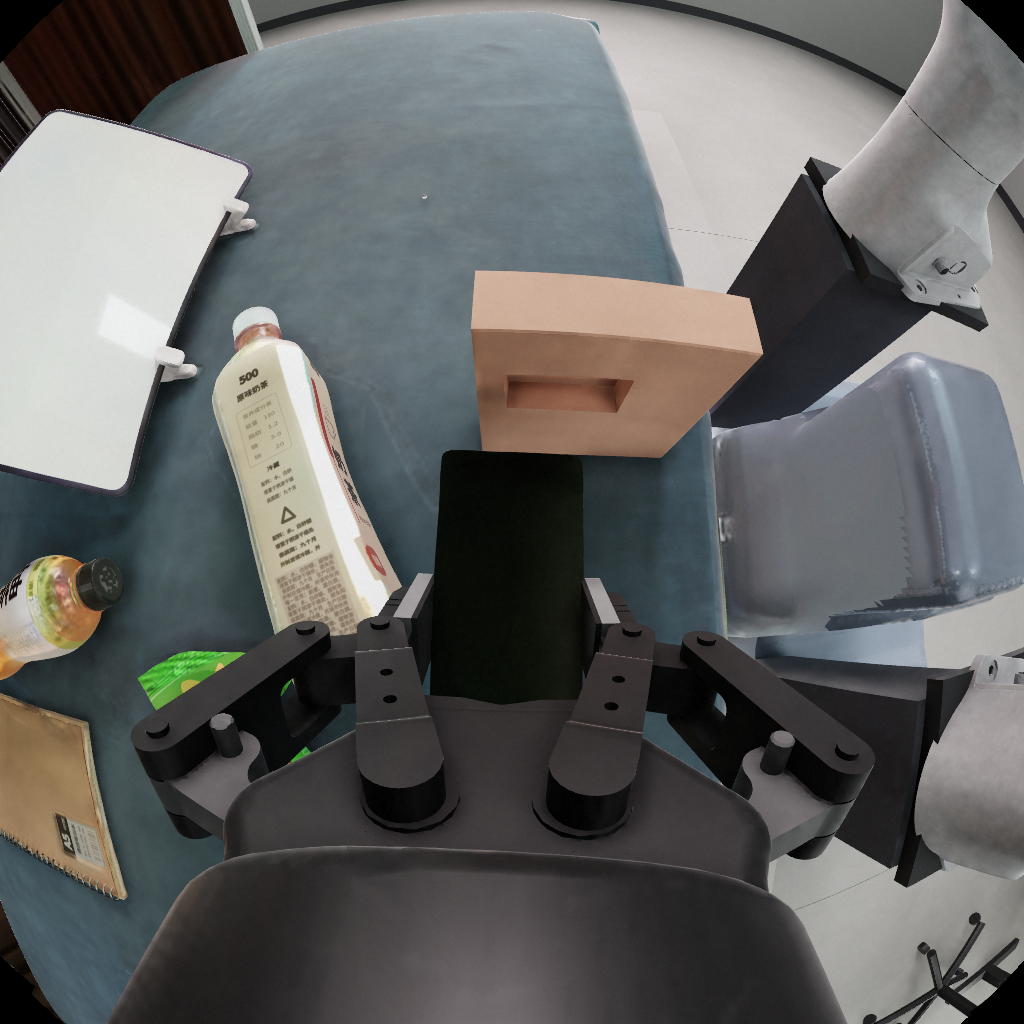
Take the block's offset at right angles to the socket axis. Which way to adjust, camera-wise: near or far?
Far.
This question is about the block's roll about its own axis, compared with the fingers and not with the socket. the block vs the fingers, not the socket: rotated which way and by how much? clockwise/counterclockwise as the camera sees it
clockwise, 4.7°
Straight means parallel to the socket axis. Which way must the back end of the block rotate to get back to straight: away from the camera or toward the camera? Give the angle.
Away from the camera, 2.5°
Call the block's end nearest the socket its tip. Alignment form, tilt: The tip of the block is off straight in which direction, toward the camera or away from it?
The tip is off straight by 2.5° away from the camera.
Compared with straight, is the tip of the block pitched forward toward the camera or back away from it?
The tip is pitched back away from the camera.
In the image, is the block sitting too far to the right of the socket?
No
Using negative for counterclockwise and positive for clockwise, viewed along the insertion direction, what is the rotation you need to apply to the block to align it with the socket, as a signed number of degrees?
-2.9°
